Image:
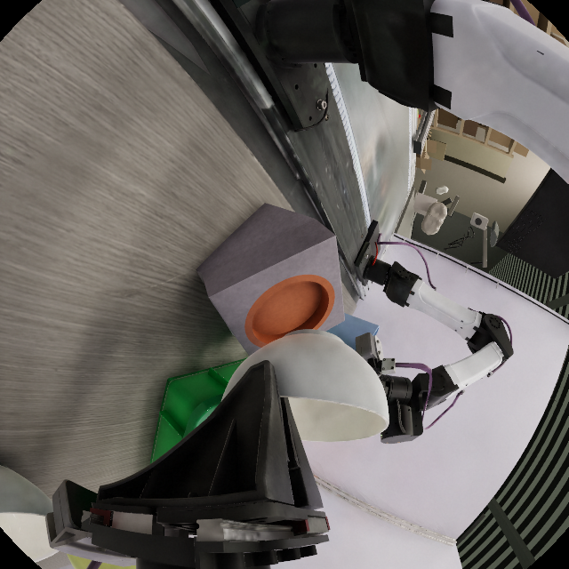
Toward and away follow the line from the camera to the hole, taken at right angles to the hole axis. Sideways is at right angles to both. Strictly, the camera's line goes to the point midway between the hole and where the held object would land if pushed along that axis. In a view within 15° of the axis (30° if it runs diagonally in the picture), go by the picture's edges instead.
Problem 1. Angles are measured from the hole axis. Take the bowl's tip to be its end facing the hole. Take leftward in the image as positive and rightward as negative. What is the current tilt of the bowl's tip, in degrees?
-33°
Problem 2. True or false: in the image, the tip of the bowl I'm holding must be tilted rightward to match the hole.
False
